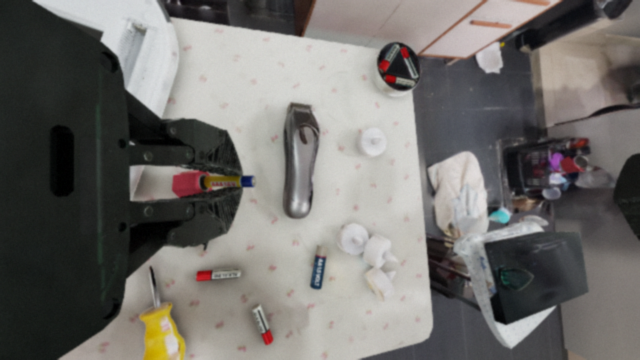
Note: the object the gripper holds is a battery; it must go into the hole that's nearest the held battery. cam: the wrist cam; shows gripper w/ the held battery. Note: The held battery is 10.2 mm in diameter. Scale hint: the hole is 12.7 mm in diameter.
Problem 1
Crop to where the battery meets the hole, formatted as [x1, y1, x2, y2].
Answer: [170, 130, 270, 230]
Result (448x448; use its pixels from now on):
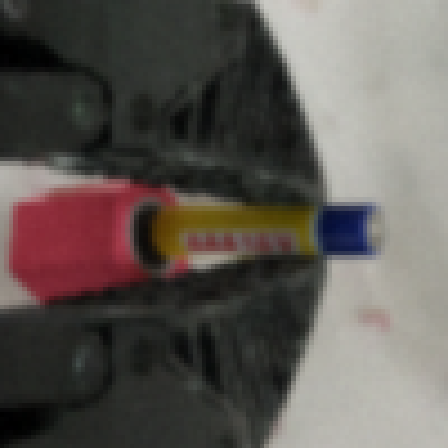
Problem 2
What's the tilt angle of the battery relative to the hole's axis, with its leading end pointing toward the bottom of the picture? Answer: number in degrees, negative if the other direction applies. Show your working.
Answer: Leading end at x=167, y=231
30 mm back along its center line: x=309, y=230
If it were straight, that would be at x=309, y=212
The difference has a component of 17.6 px toward the bottom of the picture
At about 5.28 px/mm, that's 17.6 / 5.28 = 3.3 mm
Its rear end leans asin(3.3 / 30) = 6° that way, so its leading end points toward the top of the picture
Answer: -6
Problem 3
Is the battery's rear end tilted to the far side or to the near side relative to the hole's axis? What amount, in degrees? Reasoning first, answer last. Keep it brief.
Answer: Leading end at x=167, y=231
30 mm back along its center line: x=309, y=230
If it were straight, that would be at x=309, y=212
The difference has a component of 2.3 px to the near side
At about 2.62 px/mm, that's 2.3 / 2.62 = 0.9 mm
Its rear end leans asin(0.9 / 30) = 2° that way, so its leading end points to the far side
Answer: near side, 2 degrees
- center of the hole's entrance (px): x=154, y=236
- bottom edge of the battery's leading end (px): x=168, y=257
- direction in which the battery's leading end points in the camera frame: [-0.98, 0.01, 0.18]
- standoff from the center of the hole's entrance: 1.6 mm
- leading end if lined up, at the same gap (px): x=162, y=235
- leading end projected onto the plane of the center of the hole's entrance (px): x=159, y=232
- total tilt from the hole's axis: 7 degrees
